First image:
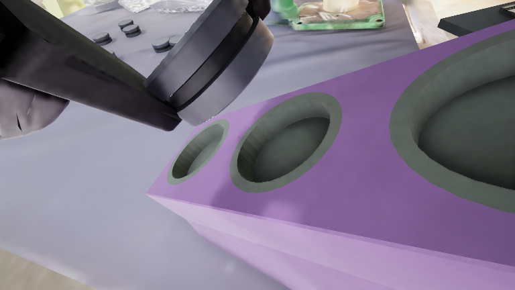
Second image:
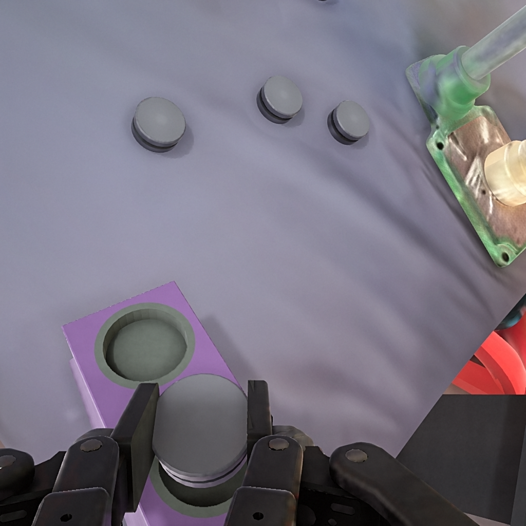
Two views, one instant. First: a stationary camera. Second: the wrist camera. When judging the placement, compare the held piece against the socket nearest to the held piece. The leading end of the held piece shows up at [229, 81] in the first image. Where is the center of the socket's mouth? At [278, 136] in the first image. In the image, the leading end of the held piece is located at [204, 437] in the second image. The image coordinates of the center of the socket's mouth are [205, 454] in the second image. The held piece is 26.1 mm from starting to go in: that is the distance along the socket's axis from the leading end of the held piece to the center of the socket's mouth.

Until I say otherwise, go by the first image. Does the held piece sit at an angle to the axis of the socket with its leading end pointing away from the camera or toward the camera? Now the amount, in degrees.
Away, 1°
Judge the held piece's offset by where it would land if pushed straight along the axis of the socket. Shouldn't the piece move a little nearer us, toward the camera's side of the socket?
No
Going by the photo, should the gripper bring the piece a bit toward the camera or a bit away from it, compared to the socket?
A bit away from the camera, 2.2 mm.
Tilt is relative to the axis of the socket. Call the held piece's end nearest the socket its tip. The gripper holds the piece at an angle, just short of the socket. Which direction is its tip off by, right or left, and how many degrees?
Right, 6 degrees
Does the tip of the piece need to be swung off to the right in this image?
No.
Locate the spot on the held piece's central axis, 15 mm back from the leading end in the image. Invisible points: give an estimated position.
[186, 38]
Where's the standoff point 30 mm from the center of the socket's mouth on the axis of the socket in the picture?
[221, 67]
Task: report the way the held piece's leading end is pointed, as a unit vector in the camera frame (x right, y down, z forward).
[0.66, 0.56, 0.50]
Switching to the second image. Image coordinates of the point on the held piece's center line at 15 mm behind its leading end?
[201, 421]
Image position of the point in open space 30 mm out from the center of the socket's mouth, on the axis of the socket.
[208, 427]
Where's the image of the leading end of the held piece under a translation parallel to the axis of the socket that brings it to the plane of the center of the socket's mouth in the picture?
[203, 460]
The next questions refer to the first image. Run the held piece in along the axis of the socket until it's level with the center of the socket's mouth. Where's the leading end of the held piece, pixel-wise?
[279, 140]
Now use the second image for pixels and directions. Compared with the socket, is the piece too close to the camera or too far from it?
Too close
